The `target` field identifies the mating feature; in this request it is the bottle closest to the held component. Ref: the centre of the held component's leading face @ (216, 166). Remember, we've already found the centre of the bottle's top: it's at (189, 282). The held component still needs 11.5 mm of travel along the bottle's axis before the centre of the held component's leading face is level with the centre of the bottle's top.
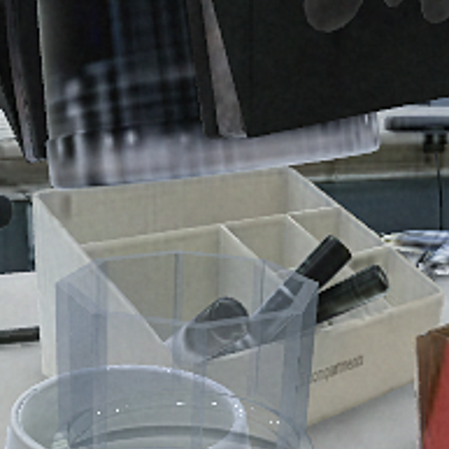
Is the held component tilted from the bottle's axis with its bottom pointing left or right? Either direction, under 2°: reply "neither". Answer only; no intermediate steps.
right
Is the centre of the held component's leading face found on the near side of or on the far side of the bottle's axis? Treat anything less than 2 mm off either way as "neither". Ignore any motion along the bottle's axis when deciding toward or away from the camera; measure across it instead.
neither
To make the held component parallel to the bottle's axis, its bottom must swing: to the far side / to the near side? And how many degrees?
far side, 6°
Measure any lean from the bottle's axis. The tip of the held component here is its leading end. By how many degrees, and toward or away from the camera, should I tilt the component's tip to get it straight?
6 degrees, away from the camera.
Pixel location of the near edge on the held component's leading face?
(216, 175)
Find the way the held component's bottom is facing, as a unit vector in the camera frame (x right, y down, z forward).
[0.13, 0.98, 0.13]
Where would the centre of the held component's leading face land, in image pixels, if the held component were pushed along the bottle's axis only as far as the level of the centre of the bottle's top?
(213, 281)
